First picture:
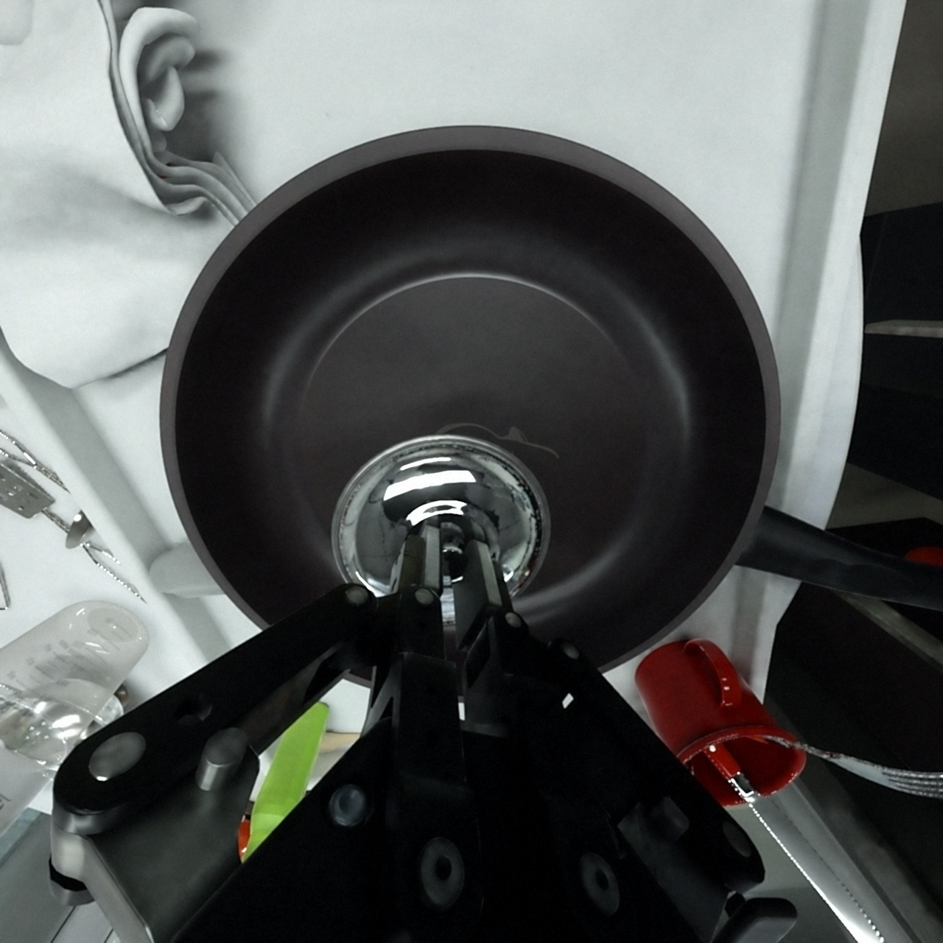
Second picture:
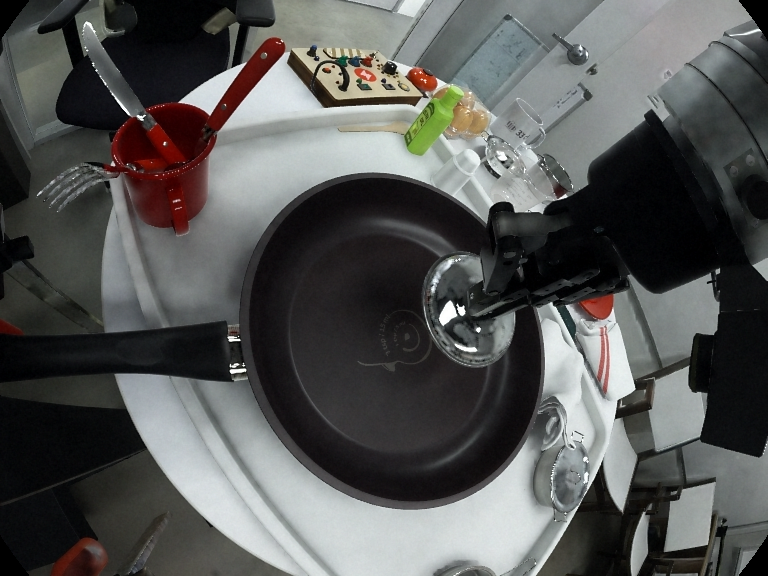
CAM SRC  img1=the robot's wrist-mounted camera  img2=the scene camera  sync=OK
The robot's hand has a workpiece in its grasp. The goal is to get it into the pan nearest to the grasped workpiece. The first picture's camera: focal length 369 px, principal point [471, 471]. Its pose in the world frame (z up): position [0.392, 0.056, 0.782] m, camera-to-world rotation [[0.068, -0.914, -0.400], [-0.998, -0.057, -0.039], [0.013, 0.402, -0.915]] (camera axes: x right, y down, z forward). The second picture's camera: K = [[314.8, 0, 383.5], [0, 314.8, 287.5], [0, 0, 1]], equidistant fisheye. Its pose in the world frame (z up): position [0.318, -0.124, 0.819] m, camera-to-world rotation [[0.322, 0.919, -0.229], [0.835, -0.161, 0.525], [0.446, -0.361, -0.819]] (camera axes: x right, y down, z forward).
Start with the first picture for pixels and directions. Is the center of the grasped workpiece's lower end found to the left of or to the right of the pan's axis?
Left
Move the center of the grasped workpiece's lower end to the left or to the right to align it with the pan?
Right
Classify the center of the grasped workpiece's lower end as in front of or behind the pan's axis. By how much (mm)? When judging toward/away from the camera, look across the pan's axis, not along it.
2.9 mm in front
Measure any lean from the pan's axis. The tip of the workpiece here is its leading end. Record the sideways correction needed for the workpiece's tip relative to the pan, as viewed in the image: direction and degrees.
Right, 6°
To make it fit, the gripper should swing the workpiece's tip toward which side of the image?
Right
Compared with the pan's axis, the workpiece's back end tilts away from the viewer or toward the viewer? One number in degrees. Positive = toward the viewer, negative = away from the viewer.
4
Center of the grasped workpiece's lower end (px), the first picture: [444, 538]
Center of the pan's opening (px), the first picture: [474, 505]
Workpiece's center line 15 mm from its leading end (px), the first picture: [446, 556]
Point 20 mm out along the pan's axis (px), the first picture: [475, 526]
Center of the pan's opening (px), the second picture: [433, 321]
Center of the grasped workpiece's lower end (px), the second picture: [472, 308]
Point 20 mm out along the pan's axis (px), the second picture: [447, 314]
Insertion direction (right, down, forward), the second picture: [-0.45, 0.36, 0.82]
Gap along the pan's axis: 34.8 mm
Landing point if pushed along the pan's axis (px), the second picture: [446, 320]
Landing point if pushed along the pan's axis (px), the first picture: [448, 500]
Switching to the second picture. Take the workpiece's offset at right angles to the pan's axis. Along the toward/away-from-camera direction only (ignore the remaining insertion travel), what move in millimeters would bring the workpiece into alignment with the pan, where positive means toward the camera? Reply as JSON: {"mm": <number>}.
{"mm": 13.9}
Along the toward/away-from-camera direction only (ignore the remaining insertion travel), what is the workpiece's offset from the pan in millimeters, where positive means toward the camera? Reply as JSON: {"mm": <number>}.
{"mm": -13.9}
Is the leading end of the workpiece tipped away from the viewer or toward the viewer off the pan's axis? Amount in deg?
6° away
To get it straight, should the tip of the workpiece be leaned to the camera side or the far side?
Lean it 6° to the camera side.
